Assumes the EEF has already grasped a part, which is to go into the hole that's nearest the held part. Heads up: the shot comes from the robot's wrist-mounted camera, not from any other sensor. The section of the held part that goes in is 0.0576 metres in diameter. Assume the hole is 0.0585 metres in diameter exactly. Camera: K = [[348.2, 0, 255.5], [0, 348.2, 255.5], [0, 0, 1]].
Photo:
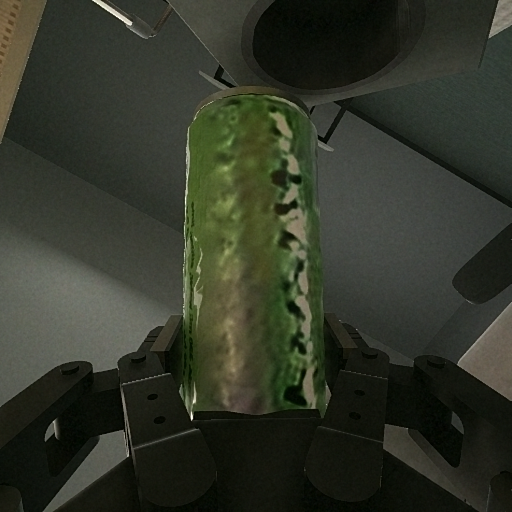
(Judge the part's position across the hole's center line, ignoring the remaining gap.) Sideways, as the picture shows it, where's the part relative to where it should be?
Too far left
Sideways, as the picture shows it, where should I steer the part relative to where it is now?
Further right
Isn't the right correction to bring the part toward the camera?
Yes
